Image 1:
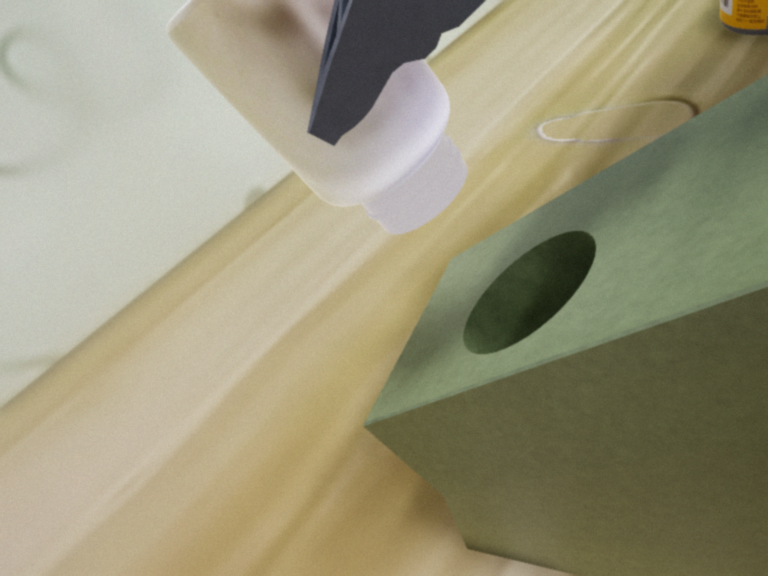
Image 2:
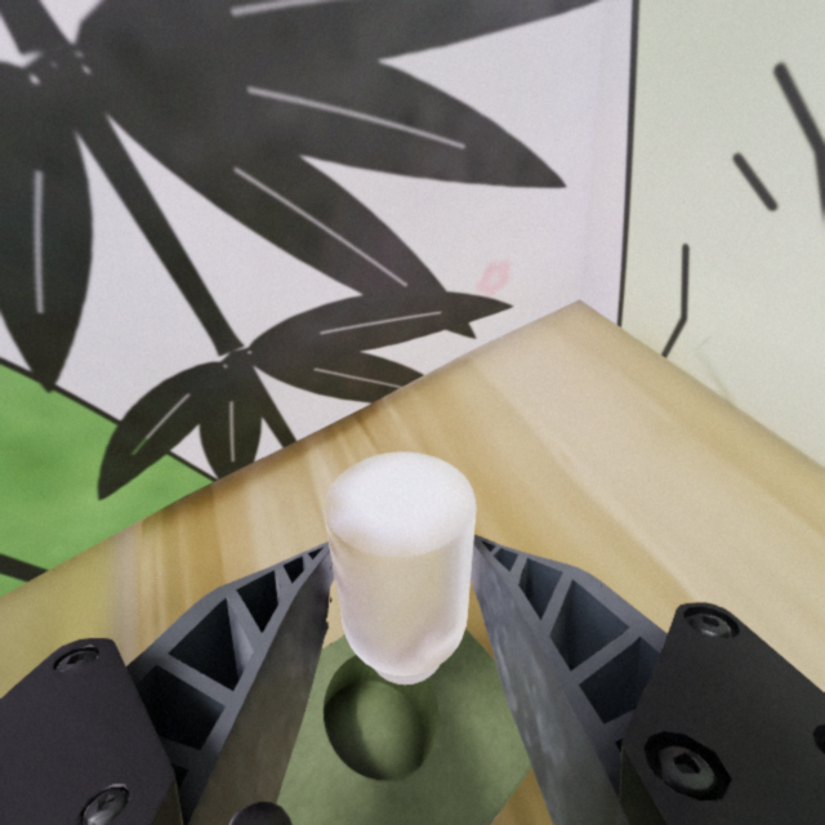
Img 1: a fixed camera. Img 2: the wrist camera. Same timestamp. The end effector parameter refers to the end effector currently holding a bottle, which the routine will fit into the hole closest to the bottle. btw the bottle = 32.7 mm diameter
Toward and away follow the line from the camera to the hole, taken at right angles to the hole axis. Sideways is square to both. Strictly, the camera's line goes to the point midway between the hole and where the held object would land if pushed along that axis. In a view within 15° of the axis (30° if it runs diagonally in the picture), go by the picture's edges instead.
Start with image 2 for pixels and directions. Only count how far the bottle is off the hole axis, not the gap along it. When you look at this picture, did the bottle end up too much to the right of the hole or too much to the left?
left
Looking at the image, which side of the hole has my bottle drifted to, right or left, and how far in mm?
Left, 0.6 mm
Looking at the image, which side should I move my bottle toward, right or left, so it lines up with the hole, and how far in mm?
Right, 0.6 mm
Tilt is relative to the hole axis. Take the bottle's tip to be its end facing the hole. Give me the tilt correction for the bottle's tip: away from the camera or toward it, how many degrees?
Toward the camera, 7°
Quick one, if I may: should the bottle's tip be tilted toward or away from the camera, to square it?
Toward
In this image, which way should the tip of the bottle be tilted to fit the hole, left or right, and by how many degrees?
Left, 13 degrees
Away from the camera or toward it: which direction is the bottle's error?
Away from the camera.
